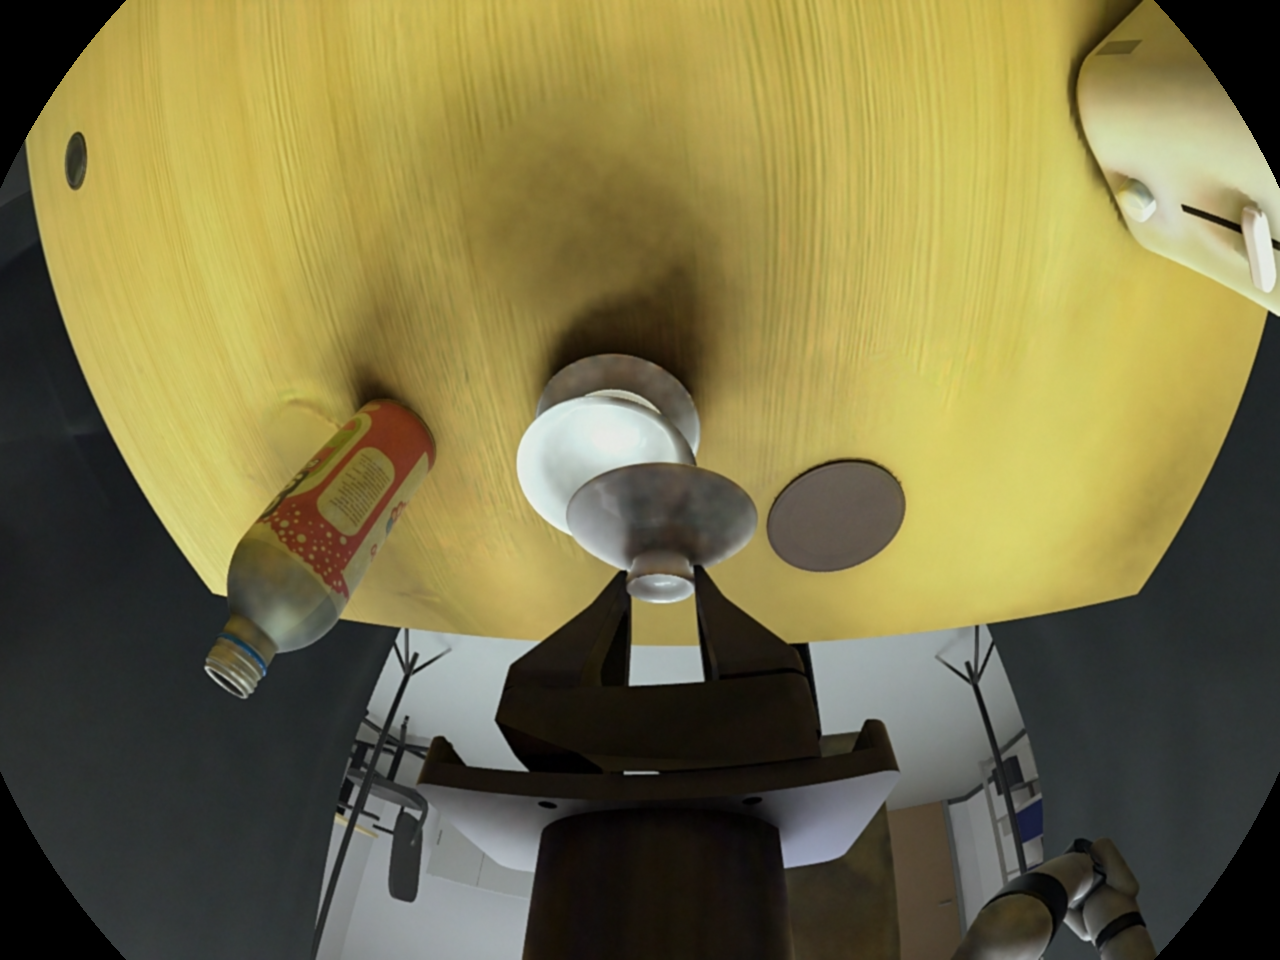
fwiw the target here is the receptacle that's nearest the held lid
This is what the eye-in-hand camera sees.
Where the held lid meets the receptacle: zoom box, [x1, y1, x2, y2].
[330, 240, 910, 820]
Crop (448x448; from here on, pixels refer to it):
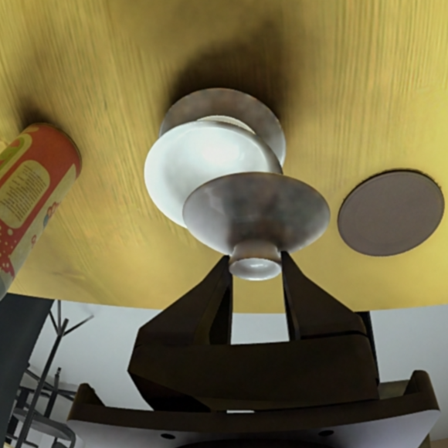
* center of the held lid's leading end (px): (256, 218)
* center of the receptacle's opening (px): (213, 184)
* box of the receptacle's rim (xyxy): [149, 125, 279, 231]
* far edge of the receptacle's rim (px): (208, 231)
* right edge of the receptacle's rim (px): (279, 194)
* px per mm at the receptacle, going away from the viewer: 1.3
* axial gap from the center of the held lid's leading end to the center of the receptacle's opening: 42.2 mm
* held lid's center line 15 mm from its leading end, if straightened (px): (254, 239)
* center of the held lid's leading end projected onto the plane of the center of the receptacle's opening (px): (259, 171)
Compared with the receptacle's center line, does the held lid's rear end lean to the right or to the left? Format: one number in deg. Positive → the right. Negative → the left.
4
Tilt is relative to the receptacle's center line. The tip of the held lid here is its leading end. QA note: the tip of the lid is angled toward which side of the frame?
Left
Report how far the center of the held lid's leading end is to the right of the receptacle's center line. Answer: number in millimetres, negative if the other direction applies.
26.6
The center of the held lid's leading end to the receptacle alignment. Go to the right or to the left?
left
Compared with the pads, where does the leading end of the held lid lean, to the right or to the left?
right
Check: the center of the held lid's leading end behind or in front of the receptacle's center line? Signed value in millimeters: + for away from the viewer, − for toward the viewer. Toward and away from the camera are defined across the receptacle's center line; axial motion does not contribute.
-14.9
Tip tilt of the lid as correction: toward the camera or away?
As correction, the tip should be tilted 14° away from the camera.
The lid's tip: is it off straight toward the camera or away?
Toward, by 14°.
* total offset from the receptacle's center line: 30.5 mm
